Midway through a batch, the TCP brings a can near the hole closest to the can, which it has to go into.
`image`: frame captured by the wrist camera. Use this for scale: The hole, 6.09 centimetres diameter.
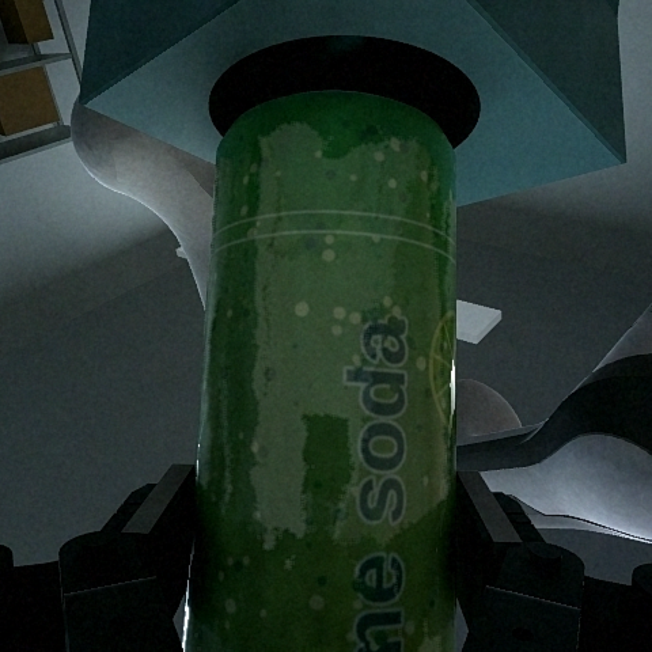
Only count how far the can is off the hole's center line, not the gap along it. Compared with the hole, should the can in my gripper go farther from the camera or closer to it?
It should go closer to the camera.

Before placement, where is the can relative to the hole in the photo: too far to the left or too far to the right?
It's too far to the left.

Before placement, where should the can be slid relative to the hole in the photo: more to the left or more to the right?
It should be slid more to the right.
